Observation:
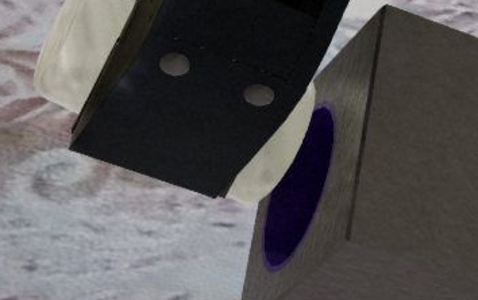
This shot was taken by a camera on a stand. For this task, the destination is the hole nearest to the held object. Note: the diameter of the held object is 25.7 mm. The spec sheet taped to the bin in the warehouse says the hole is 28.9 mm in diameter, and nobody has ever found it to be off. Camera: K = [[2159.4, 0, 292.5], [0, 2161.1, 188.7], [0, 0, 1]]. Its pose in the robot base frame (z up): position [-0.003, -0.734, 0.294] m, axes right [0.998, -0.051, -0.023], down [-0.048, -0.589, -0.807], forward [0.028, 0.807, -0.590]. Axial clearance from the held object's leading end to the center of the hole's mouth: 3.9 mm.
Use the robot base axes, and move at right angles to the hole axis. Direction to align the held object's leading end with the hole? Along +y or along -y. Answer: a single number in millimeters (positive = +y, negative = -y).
-8.6
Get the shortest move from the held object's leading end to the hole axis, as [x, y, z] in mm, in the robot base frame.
[-1.1, -8.6, -2.2]
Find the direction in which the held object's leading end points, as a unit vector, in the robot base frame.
[0.85, -0.03, -0.53]
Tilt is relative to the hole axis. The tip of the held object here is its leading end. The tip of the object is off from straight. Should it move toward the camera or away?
toward
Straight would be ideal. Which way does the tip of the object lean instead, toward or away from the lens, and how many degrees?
Away from the lens, 2°
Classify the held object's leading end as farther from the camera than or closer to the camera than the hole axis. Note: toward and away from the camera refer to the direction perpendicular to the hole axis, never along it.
Farther
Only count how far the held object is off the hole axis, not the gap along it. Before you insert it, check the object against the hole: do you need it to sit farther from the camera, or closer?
Closer
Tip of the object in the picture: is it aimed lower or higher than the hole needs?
lower
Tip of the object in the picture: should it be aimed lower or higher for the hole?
higher
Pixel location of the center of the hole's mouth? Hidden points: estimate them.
(298, 186)
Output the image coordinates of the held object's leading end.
(281, 140)
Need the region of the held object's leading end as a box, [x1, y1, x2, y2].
[244, 75, 319, 206]
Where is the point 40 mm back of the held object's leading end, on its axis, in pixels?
(79, 43)
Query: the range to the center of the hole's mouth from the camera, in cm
37.6 cm
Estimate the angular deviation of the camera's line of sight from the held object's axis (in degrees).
73 deg
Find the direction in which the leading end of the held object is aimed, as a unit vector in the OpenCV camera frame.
[0.86, 0.41, 0.31]
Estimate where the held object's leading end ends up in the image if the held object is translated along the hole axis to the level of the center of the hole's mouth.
(301, 147)
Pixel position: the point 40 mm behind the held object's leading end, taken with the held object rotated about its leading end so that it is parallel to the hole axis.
(68, 67)
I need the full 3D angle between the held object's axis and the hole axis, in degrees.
7 deg
